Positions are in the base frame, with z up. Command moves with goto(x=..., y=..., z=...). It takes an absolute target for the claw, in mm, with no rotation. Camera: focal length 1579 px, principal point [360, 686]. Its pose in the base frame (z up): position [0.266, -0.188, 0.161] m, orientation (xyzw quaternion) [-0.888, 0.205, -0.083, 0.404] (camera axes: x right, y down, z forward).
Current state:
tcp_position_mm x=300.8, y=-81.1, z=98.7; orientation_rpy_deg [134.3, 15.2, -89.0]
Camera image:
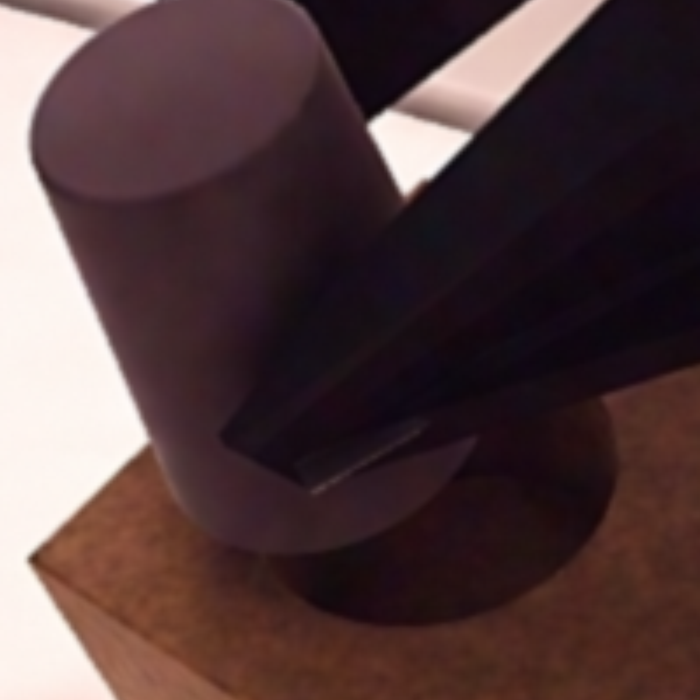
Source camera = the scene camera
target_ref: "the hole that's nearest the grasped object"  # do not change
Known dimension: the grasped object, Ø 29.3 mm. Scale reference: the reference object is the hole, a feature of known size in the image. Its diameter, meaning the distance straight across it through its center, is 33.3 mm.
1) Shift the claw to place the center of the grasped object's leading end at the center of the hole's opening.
goto(x=309.1, y=-85.3, z=92.5)

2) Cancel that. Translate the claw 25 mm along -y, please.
goto(x=300.8, y=-106.1, z=98.7)
